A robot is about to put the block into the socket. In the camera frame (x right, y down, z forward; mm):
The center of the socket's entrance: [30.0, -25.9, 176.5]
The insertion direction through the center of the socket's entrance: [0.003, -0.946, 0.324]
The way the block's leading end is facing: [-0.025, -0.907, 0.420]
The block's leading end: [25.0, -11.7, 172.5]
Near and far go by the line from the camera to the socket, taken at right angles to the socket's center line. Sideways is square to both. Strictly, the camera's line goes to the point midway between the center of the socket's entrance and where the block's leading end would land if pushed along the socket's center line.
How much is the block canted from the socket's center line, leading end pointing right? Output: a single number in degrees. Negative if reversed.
-3
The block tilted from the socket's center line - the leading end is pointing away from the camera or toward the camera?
away
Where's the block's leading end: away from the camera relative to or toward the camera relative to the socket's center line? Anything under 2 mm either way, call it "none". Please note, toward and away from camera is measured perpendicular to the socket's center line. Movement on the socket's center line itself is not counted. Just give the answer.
none
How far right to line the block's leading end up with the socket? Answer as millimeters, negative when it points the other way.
5.0
